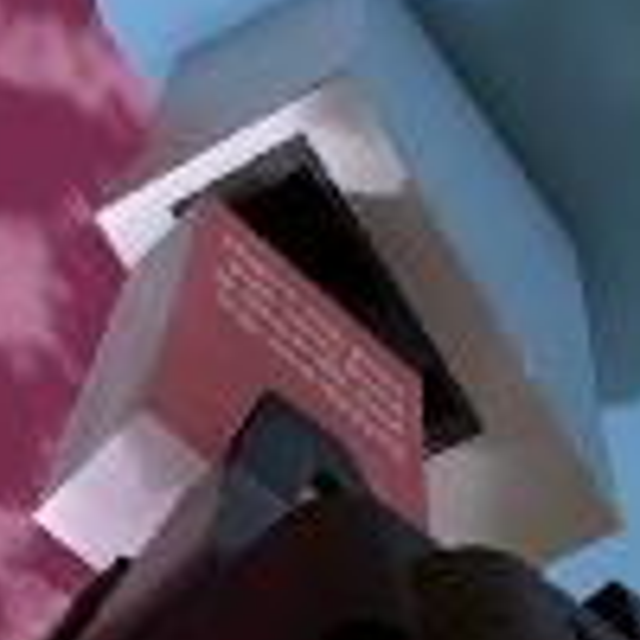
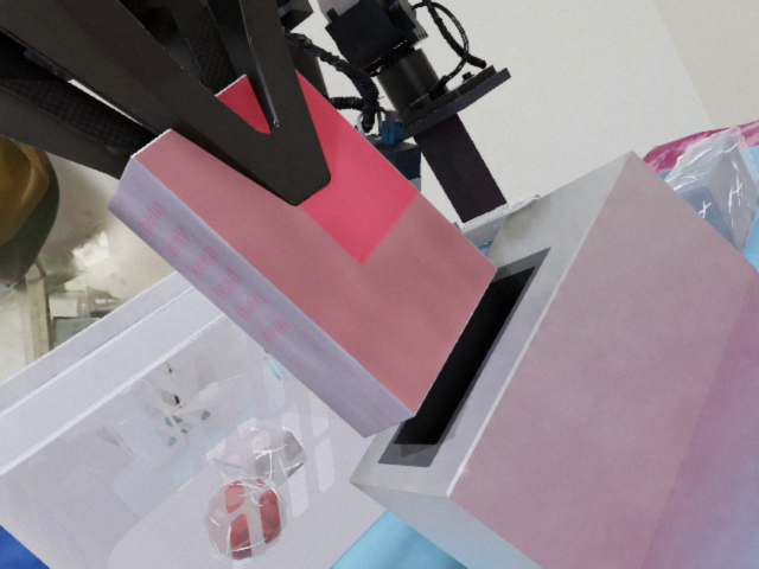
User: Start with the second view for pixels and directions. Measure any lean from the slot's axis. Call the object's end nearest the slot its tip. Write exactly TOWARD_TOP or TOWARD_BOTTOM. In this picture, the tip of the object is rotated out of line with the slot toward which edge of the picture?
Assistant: TOWARD_BOTTOM
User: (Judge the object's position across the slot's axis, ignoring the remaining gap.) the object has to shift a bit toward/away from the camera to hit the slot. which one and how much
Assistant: away, 7 mm
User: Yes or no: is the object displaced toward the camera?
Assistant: Yes
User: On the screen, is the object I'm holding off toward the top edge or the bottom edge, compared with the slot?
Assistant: bottom
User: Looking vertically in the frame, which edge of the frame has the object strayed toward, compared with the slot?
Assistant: The bottom edge
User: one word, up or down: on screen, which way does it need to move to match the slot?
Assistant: up
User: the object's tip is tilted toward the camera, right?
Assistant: yes
